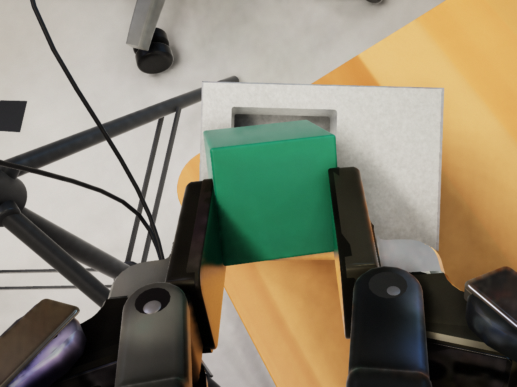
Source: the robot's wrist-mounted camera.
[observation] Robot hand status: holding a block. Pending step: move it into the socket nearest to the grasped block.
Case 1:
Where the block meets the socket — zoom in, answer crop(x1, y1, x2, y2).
crop(130, 10, 430, 310)
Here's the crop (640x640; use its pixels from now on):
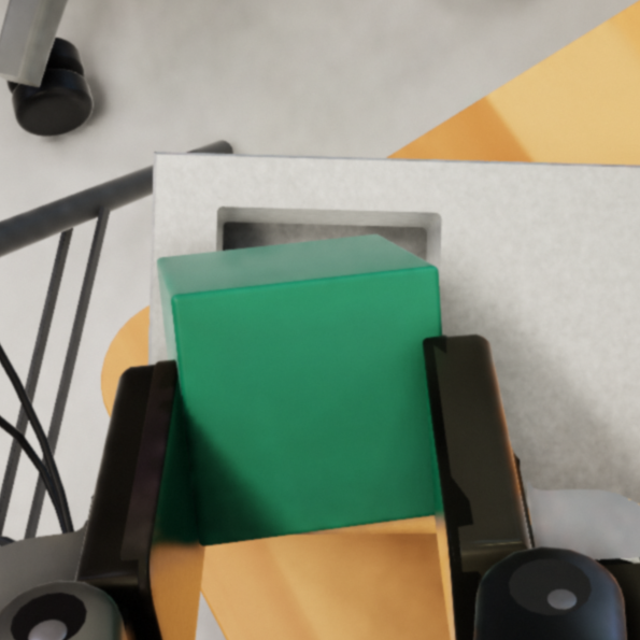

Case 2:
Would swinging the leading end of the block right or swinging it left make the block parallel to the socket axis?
Right

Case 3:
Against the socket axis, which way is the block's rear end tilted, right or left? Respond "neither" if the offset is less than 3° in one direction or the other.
Right

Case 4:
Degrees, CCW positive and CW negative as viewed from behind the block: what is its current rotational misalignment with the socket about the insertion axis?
8°

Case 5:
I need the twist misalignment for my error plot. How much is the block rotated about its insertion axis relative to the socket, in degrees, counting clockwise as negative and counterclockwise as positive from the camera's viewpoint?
8°

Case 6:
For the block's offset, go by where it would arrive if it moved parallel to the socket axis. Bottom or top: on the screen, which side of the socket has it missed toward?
bottom

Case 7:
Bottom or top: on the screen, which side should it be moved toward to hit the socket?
top

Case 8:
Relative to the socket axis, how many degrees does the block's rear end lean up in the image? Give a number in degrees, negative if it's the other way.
-13

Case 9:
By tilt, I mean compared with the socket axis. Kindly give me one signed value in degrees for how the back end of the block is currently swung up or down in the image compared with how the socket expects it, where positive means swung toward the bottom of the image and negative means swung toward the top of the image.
+13°
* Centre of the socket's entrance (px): (326, 319)
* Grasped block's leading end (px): (278, 352)
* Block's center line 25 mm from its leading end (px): (309, 398)
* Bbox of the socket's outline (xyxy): [211, 206, 442, 433]
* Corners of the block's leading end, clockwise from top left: (155, 257), (380, 232), (394, 442), (179, 470)
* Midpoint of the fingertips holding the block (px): (310, 426)
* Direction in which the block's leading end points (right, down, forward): [-0.14, -0.24, 0.96]
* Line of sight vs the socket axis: 3°

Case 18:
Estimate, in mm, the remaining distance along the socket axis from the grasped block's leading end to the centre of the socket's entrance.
Unclear from nearly end-on: roughly 0 to 9 mm. A look from the side would settle it.
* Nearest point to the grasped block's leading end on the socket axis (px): (328, 318)
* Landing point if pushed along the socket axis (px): (279, 353)
